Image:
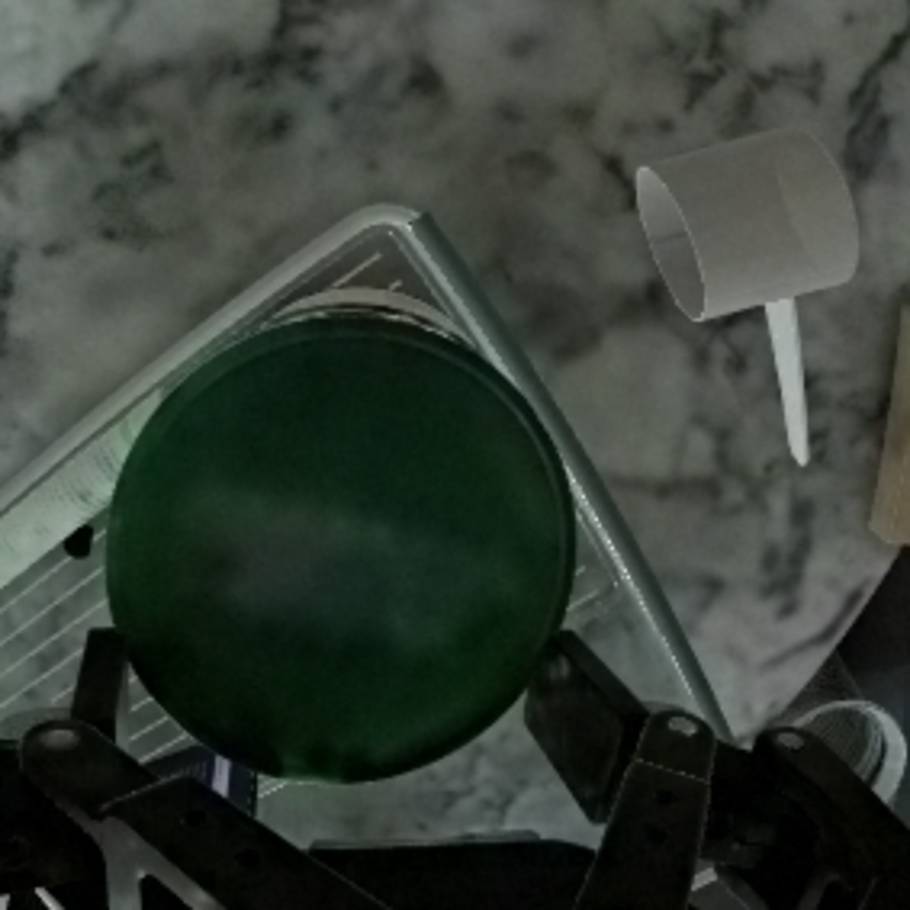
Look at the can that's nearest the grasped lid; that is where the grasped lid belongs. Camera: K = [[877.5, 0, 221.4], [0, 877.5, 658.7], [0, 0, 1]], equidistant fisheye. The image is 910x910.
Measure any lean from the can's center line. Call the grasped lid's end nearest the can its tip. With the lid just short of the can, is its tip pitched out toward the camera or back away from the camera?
Back away from the camera
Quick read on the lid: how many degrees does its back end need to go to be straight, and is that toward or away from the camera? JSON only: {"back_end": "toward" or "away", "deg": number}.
{"back_end": "away", "deg": 8}
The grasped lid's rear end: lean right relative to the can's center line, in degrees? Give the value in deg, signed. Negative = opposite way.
+12
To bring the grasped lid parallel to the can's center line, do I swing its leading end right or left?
Right
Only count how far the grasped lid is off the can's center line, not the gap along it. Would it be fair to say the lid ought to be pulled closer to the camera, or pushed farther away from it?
pushed
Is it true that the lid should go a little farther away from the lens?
Yes
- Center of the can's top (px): [353, 490]
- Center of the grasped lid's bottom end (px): [346, 559]
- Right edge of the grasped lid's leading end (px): [563, 577]
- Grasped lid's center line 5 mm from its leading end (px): [351, 566]
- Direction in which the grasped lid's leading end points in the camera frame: [-0.05, -0.37, 0.93]
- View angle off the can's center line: 18°
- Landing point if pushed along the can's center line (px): [354, 483]
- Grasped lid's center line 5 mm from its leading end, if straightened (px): [344, 570]
